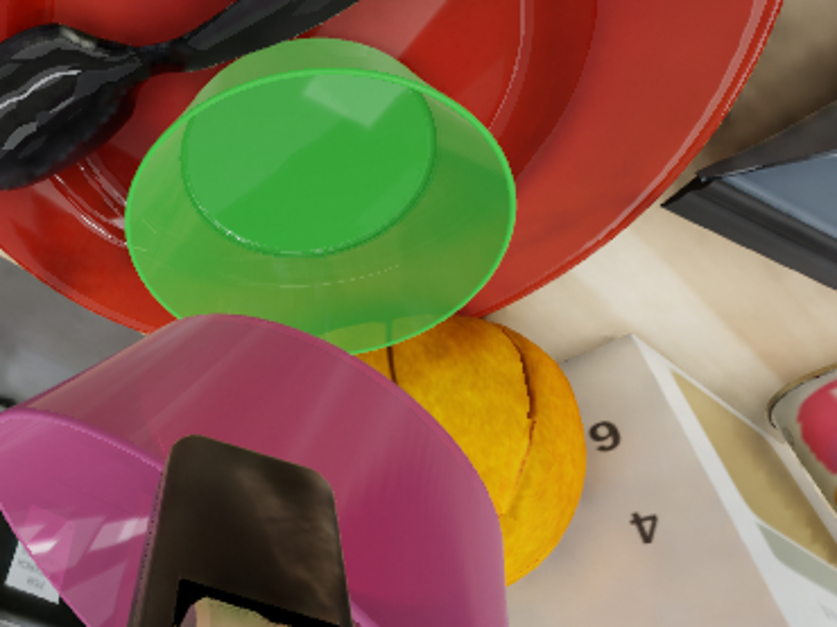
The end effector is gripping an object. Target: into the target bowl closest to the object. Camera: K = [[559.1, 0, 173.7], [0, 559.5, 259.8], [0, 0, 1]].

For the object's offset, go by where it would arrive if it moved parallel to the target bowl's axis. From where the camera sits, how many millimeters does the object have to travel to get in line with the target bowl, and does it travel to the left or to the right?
6.7 mm, to the right

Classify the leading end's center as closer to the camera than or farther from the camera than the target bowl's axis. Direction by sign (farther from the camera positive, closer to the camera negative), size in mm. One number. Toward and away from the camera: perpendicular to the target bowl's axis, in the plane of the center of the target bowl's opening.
+13.7

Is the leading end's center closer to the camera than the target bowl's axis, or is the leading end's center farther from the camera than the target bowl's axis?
Farther

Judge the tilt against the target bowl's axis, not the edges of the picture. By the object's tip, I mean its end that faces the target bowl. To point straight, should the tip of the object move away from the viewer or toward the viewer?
toward

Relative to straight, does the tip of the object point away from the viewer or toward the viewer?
away

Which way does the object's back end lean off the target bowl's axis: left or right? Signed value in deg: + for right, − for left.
-26

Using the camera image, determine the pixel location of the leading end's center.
(291, 462)

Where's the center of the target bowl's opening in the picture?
(306, 245)

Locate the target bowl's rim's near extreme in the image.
(303, 76)

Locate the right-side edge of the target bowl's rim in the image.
(505, 237)

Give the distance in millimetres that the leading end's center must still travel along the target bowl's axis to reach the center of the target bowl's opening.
66.8 mm

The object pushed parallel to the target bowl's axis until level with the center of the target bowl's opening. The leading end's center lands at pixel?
(287, 275)
